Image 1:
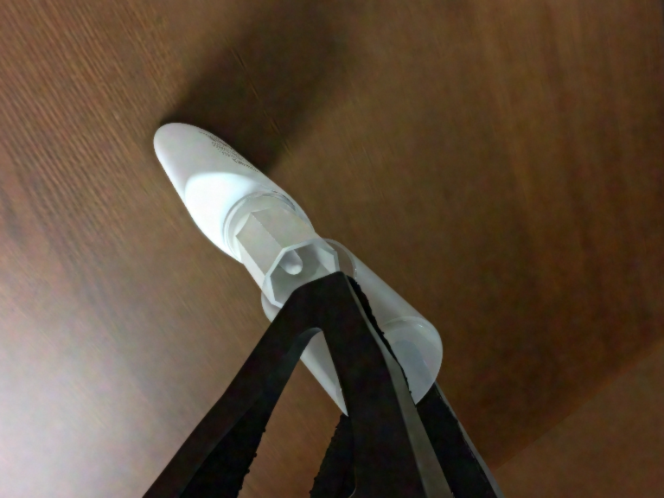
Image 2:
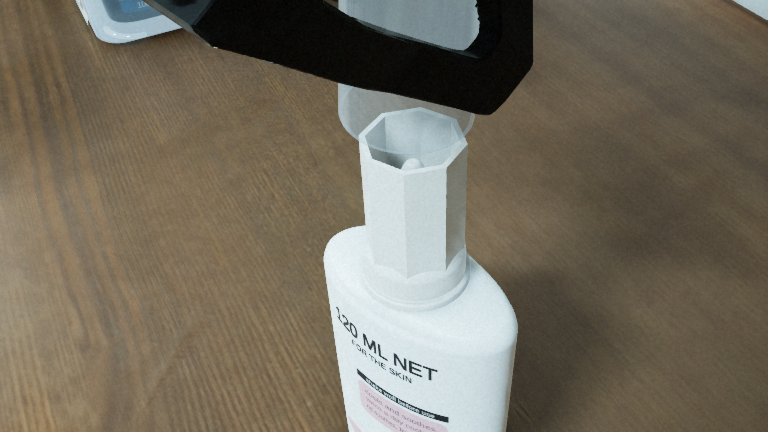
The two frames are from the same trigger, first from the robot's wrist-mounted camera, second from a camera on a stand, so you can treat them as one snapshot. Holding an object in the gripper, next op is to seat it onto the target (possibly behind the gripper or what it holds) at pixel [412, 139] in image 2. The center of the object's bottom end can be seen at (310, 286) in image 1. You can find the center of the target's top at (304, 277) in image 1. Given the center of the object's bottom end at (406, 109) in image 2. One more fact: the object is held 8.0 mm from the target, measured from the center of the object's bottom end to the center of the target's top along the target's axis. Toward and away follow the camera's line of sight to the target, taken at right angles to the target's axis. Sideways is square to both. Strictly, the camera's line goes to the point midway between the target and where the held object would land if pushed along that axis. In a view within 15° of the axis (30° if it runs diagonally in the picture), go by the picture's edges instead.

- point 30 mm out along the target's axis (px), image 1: (344, 323)
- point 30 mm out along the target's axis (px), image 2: (409, 28)
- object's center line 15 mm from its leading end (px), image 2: (409, 55)
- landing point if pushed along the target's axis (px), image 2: (407, 137)
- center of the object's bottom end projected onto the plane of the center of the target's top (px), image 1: (300, 275)
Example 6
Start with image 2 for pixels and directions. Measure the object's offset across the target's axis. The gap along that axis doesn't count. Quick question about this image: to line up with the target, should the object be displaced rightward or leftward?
It should be displaced rightward.
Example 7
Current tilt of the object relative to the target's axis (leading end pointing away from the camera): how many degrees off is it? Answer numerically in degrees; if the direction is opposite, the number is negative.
2
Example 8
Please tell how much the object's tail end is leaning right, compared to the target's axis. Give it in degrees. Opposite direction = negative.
4
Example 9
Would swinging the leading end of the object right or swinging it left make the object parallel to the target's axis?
right
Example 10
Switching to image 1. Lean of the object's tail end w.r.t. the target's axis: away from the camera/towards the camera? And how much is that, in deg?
4° away
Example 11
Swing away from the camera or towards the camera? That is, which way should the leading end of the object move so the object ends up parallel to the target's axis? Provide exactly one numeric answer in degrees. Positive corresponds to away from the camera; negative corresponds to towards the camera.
4
